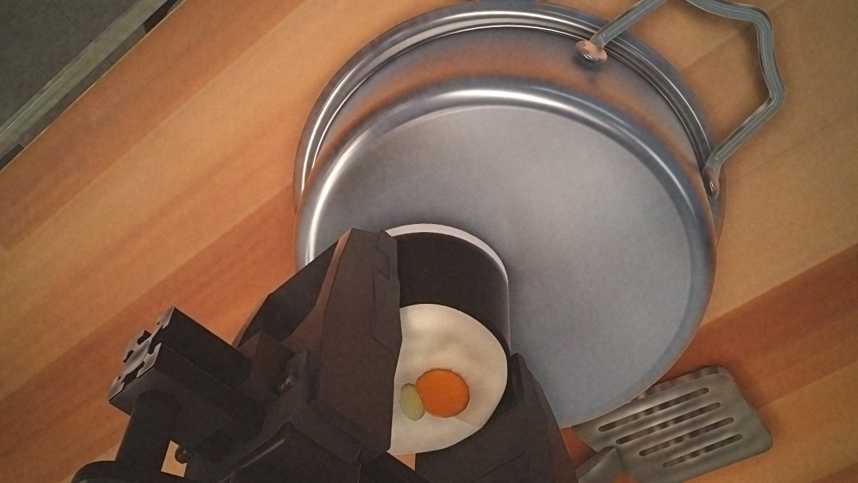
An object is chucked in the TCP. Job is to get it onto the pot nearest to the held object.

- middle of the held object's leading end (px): (417, 294)
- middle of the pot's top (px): (498, 282)
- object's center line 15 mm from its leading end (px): (413, 351)
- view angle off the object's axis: 44°
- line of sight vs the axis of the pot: 33°
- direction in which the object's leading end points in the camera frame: [0.04, -0.65, 0.76]
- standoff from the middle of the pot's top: 8.7 mm
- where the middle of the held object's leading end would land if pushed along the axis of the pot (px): (422, 270)
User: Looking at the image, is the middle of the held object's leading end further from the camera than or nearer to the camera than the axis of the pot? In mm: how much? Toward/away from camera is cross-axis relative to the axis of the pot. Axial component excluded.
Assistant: 0.2 mm nearer
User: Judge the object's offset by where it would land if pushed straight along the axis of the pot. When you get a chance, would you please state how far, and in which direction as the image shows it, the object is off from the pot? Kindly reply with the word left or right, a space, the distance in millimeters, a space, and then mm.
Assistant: left 15.6 mm
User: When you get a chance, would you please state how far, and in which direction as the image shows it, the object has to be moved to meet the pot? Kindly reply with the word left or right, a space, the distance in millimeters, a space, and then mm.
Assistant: right 15.6 mm
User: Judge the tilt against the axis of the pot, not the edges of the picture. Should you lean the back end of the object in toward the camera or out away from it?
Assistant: toward
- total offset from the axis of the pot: 15.6 mm
